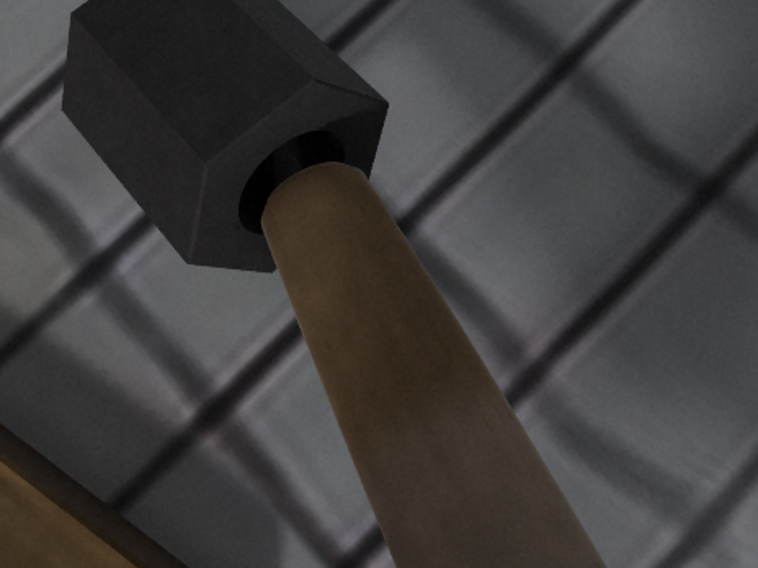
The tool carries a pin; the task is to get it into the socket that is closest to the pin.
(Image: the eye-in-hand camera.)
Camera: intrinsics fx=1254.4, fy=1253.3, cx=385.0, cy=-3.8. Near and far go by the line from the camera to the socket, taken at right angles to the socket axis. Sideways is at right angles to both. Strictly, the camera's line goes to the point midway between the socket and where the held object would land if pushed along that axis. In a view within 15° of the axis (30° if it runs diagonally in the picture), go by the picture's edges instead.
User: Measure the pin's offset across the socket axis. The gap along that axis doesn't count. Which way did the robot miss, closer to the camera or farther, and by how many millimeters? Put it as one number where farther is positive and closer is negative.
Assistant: -2.3 mm

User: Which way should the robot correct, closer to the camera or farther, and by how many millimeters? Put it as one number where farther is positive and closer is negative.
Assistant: +2.3 mm

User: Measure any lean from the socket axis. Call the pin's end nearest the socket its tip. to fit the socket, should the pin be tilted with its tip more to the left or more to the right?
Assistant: left

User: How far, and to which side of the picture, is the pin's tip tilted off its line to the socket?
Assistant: 14.7° to the right

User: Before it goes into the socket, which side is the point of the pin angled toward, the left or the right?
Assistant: It's angled toward the right.

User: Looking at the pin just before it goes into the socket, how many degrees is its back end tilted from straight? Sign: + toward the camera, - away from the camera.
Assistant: -2.4°
